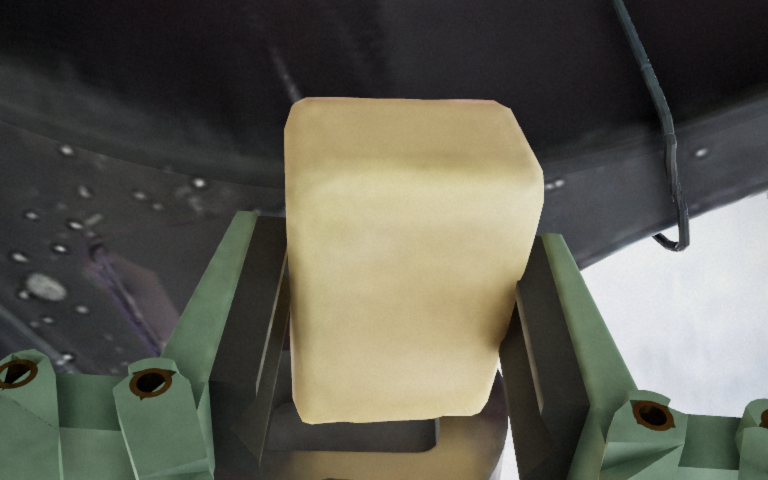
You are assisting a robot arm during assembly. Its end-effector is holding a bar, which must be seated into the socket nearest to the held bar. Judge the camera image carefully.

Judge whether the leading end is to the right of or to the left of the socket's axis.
right

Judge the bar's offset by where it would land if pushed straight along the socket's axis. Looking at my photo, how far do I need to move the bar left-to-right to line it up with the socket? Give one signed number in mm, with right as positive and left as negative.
-10.0 mm

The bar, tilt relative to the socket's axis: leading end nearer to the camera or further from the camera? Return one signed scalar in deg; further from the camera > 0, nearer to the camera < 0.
1

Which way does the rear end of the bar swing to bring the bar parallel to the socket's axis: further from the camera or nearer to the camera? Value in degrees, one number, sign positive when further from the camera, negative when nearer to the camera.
1

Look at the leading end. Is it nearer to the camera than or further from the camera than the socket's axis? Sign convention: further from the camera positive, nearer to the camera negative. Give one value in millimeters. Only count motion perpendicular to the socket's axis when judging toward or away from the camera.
-1.4

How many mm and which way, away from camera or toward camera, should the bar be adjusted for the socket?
1.4 mm away from the camera.

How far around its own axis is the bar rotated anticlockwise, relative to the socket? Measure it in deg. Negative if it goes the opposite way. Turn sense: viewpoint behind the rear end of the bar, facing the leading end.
9

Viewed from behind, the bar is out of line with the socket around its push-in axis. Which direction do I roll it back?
Clockwise

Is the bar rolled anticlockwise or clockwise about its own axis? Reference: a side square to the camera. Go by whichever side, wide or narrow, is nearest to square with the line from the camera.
anticlockwise

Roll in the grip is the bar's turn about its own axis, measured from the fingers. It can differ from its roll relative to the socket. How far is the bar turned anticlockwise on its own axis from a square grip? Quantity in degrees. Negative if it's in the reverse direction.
8

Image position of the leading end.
[385, 377]

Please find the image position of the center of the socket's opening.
[346, 398]

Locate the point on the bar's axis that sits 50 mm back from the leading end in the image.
[405, 223]

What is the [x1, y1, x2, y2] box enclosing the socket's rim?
[244, 349, 440, 453]

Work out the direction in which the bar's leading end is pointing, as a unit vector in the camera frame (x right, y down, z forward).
[-0.08, 0.75, 0.66]

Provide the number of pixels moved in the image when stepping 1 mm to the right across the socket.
3.9

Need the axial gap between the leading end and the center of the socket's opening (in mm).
8.9 mm

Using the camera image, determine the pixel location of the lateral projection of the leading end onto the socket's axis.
[344, 375]

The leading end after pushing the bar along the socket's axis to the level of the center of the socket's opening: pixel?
[386, 400]
